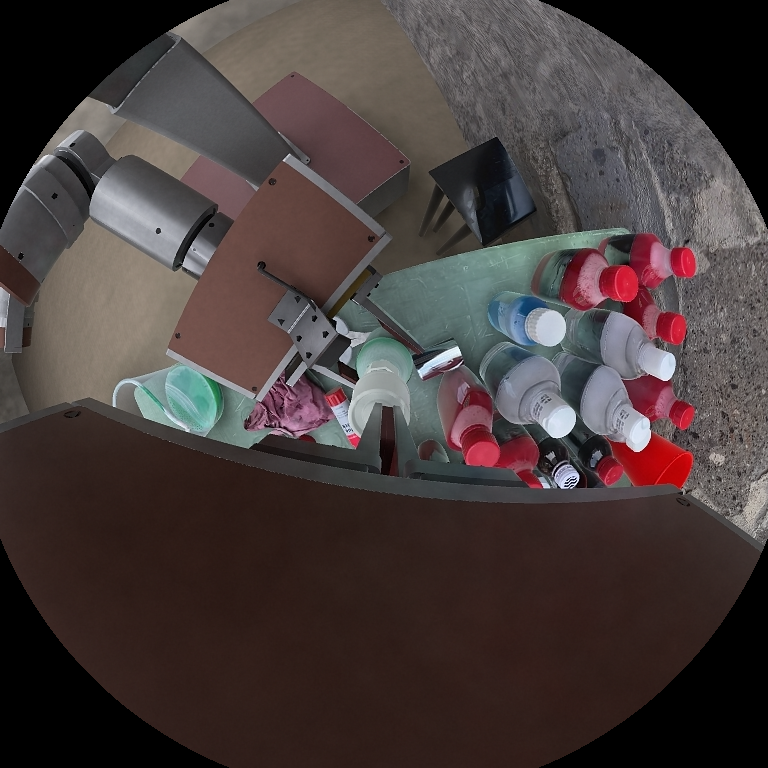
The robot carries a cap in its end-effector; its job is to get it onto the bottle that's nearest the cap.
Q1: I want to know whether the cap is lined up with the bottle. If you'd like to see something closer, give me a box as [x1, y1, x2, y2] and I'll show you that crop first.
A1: [320, 330, 430, 440]
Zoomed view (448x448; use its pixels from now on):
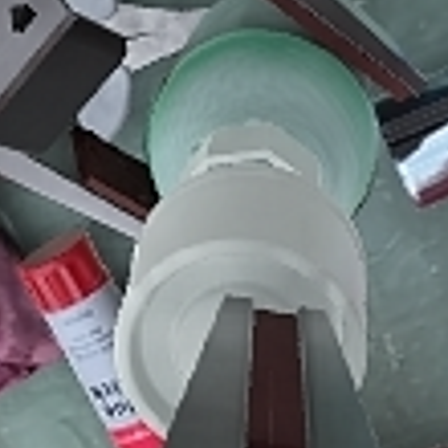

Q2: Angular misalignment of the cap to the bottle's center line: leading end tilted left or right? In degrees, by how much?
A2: Left, 1°

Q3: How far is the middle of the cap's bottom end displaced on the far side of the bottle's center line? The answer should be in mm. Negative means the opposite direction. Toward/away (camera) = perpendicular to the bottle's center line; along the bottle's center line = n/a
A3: -4.1

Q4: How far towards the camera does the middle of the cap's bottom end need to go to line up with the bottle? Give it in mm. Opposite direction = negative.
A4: -4.1

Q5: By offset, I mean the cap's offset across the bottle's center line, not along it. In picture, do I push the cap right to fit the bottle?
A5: No

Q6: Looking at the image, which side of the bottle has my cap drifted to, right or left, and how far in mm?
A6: Right, 1.6 mm
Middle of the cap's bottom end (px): [250, 270]
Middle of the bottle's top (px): [247, 225]
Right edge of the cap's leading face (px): [363, 289]
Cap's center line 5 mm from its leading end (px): [248, 285]
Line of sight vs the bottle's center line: 20°
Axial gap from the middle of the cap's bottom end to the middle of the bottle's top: 28.3 mm
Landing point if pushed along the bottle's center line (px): [261, 203]
